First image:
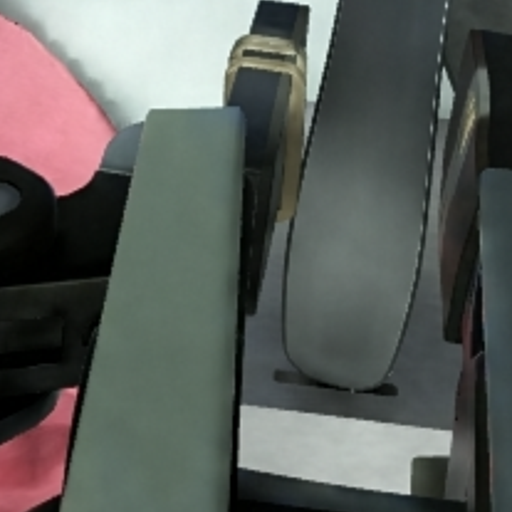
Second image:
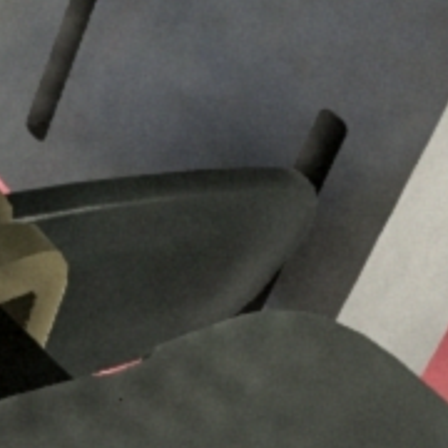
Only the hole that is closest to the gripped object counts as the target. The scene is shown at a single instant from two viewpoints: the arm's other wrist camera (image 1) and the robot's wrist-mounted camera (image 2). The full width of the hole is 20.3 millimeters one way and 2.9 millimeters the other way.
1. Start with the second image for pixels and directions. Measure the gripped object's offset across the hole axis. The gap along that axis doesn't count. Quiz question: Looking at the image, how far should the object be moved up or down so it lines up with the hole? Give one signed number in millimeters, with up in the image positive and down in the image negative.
+1.5 mm

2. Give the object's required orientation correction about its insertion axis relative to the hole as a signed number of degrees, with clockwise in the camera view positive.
-12.1°

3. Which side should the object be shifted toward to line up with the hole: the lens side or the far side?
the far side

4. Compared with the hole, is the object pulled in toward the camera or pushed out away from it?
Pulled in
